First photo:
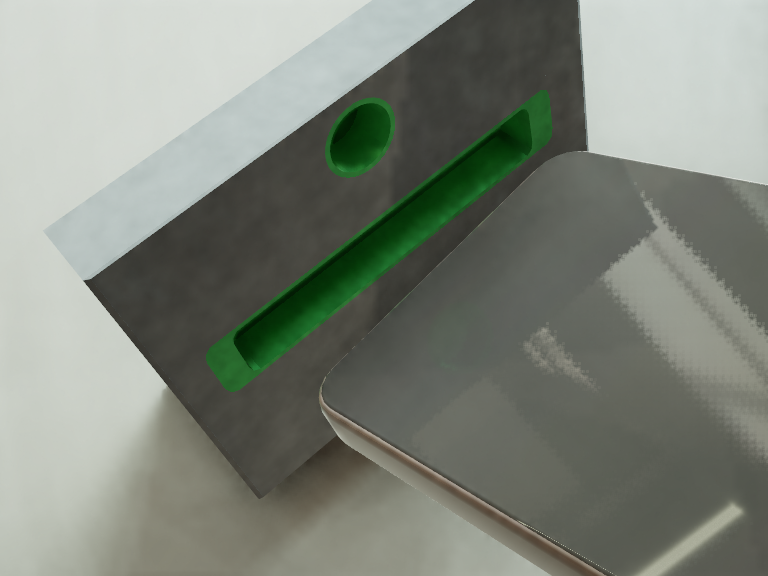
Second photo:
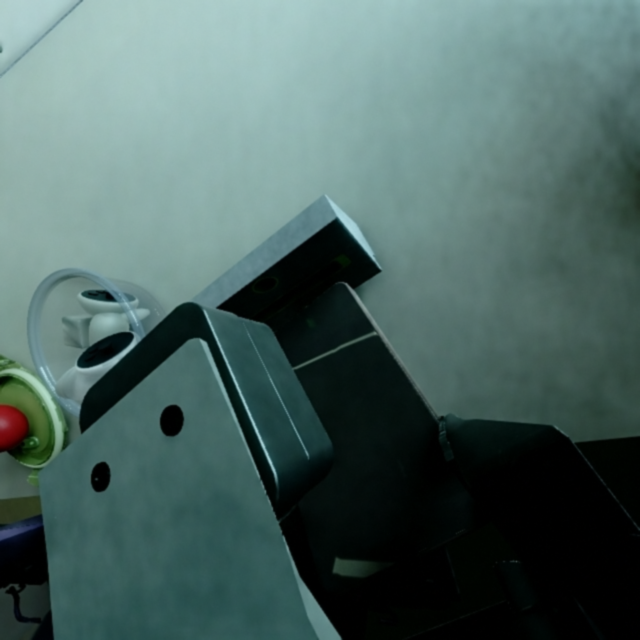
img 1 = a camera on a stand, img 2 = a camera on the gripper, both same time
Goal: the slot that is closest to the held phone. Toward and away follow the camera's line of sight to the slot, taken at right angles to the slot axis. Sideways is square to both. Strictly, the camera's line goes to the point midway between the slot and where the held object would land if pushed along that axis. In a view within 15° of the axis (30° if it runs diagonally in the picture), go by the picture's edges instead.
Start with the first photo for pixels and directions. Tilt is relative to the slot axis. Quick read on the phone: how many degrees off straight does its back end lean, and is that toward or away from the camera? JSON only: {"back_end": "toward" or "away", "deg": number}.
{"back_end": "toward", "deg": 13}
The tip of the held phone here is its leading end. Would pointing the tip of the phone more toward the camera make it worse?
No
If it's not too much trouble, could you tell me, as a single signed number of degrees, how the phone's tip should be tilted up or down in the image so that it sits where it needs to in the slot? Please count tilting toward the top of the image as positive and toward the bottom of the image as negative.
+13°
